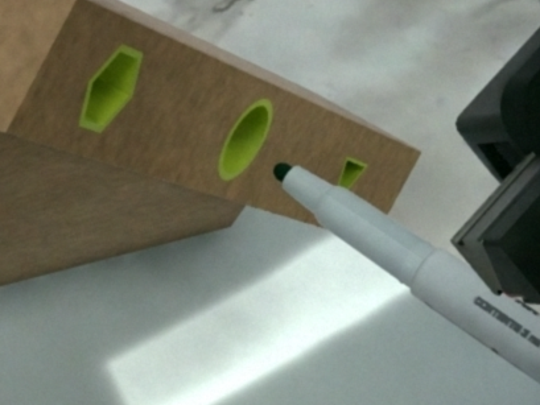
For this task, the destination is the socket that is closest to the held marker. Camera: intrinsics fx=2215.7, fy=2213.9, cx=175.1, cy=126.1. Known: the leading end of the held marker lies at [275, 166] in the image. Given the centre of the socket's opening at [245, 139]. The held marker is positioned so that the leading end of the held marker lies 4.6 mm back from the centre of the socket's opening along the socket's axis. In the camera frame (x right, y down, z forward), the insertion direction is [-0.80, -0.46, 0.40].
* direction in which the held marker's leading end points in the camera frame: [-0.74, -0.51, 0.44]

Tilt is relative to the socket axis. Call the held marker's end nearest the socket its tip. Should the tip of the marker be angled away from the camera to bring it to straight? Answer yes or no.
no

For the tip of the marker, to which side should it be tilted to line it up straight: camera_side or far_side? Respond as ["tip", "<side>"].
["tip", "camera_side"]

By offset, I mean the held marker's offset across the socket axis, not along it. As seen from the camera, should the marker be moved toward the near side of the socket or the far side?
near

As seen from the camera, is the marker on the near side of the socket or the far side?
far
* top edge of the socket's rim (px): [264, 106]
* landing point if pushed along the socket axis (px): [254, 154]
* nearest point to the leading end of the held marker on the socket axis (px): [266, 151]
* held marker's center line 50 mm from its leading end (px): [496, 318]
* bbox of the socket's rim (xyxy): [223, 105, 268, 173]

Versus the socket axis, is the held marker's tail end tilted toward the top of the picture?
no

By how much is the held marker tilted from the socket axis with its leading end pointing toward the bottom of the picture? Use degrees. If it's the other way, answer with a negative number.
-4
